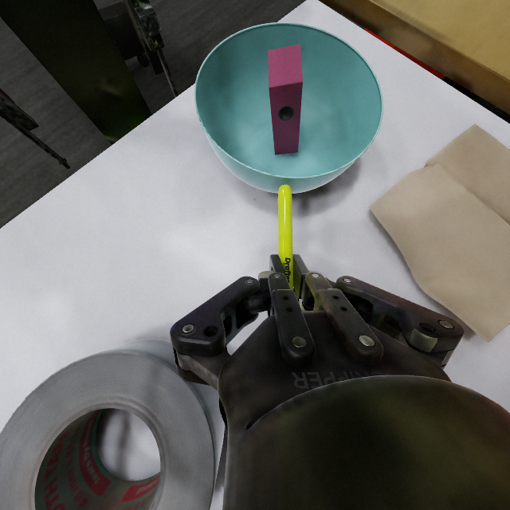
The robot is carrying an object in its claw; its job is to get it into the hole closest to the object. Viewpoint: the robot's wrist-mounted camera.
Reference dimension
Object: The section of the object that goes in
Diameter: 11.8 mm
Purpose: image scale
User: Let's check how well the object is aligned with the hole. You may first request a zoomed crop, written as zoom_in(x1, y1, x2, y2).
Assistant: zoom_in(160, 50, 360, 250)
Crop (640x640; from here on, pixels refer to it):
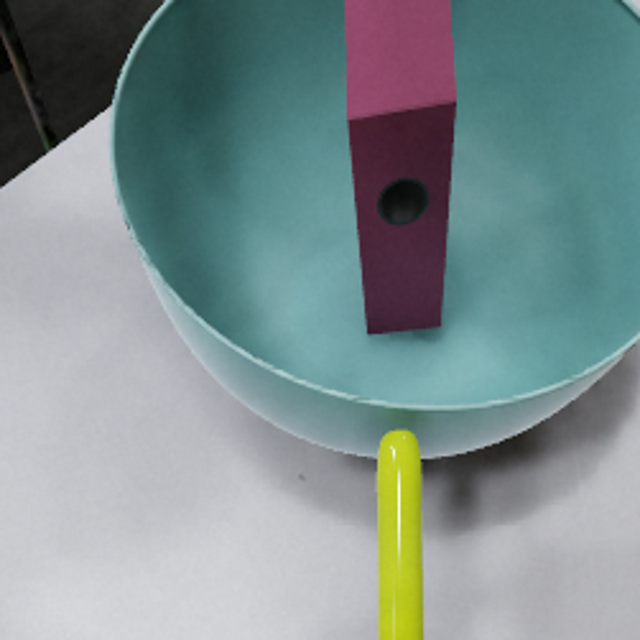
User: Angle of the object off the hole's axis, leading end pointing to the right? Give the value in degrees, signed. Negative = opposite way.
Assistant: 1.3
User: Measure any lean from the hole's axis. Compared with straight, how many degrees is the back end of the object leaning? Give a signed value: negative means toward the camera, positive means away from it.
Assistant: +10.1°
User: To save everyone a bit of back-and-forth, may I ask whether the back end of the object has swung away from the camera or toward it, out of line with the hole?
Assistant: Away
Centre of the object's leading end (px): [398, 434]
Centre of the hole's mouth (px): [402, 202]
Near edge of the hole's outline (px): [402, 181]
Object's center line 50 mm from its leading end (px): [401, 621]
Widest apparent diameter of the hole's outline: 47 px
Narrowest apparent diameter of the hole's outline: 39 px
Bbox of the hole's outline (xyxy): [380, 181, 425, 222]
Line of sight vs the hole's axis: 41.8°
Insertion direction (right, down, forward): [0.00, -0.97, 0.22]
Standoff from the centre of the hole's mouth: 75.8 mm
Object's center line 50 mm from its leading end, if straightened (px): [405, 615]
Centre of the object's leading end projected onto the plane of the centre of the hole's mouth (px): [390, 203]
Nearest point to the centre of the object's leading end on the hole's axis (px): [412, 434]
